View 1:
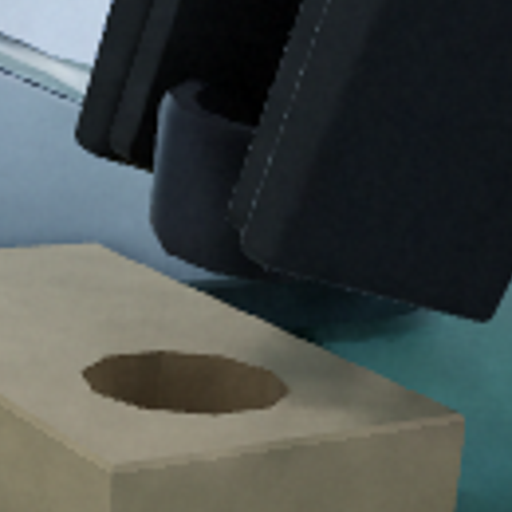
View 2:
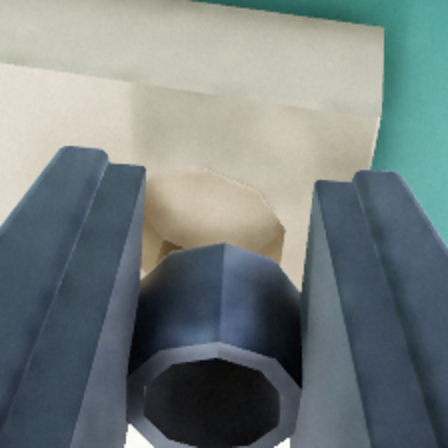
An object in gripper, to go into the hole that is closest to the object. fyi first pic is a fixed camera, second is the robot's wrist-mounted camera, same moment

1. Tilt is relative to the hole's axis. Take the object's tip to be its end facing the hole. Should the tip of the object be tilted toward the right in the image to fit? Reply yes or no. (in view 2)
yes
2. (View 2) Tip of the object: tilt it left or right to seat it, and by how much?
Right by 7.3°
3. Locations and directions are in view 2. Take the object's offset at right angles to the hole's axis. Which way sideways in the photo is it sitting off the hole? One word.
right
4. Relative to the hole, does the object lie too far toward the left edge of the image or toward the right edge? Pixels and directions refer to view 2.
It lies too far toward the right edge.
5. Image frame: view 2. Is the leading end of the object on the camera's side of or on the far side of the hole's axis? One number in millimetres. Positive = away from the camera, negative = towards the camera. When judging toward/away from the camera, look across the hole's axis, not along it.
-3.1
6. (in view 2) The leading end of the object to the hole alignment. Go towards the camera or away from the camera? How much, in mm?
3.1 mm away
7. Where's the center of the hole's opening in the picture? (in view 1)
(186, 381)
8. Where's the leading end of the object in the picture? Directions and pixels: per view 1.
(246, 247)
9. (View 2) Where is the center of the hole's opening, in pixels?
(201, 237)
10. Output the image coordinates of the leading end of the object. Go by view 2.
(218, 305)
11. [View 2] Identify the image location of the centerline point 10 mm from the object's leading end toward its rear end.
(213, 398)
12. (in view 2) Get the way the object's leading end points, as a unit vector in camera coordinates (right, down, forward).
[0.03, -0.56, 0.83]
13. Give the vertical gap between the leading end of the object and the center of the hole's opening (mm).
11.5
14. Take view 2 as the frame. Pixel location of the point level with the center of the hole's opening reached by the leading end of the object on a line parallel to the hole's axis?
(237, 222)
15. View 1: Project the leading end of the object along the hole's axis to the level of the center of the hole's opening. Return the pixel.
(237, 390)
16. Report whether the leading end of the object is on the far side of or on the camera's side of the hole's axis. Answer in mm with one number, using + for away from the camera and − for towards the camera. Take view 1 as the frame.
-1.4
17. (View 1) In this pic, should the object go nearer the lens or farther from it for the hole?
Farther
